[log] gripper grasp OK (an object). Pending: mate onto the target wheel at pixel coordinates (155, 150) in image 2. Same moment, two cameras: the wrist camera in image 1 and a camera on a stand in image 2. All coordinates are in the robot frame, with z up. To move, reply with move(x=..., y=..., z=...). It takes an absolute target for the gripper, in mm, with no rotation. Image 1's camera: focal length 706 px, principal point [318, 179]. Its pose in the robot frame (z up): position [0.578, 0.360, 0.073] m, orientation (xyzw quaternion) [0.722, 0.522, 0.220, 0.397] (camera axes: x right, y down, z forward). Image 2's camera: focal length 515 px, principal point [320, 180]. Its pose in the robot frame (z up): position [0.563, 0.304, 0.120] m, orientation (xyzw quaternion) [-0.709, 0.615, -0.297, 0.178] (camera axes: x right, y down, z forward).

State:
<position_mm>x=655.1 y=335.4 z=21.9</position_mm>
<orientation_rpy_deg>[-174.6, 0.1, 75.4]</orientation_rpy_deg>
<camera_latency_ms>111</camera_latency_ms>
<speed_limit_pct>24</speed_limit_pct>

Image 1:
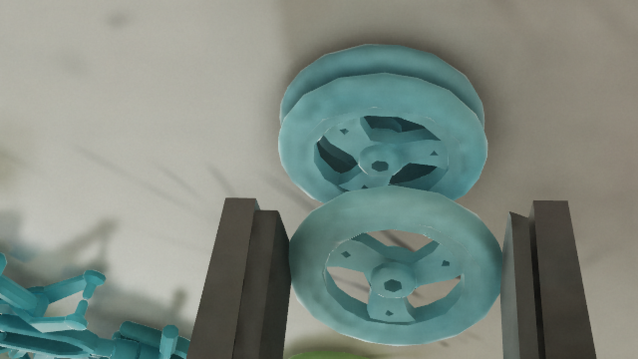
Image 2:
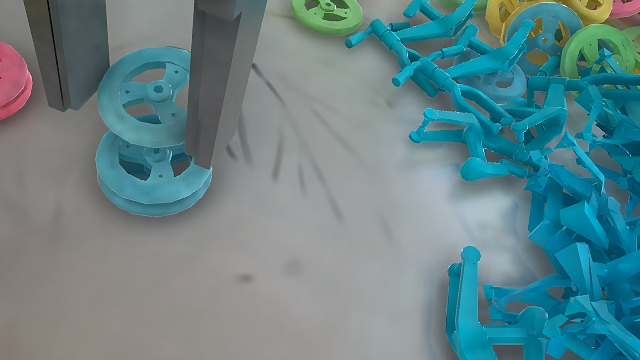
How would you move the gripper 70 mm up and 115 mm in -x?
move(x=540.1, y=335.4, z=91.9)
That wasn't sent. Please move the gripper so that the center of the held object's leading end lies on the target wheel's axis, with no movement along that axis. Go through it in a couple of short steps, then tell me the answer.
Now at x=655.1 y=335.4 z=21.9
Move by x=-7.7 y=-0.2 z=0.0
x: 655.1 - 7.7 = 647.4
y: 335.4 - 0.2 = 335.2
z: 21.9 + 0.0 = 21.9
Answer: move(x=647.4, y=335.2, z=21.9)
